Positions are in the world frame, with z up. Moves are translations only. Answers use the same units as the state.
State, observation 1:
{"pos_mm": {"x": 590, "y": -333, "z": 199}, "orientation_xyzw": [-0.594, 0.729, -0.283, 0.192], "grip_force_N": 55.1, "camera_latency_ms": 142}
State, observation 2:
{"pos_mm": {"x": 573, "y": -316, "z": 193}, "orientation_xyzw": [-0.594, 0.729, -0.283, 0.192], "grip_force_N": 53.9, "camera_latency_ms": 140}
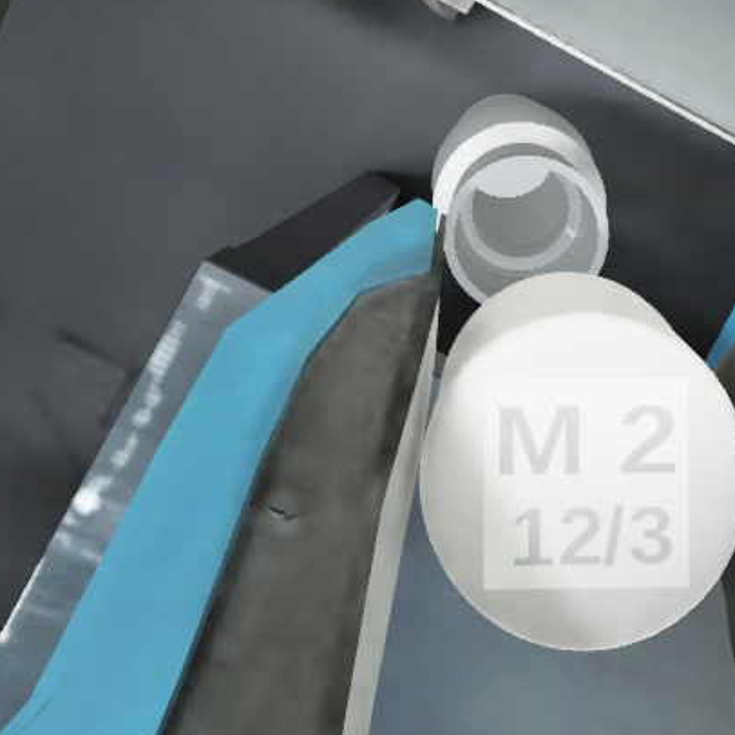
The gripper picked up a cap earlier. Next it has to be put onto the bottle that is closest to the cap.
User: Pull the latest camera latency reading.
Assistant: 140 ms

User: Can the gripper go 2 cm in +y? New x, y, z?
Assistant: {"x": 573, "y": -296, "z": 193}

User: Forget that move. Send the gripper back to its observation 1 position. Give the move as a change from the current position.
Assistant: {"x": 17, "y": -17, "z": 6}
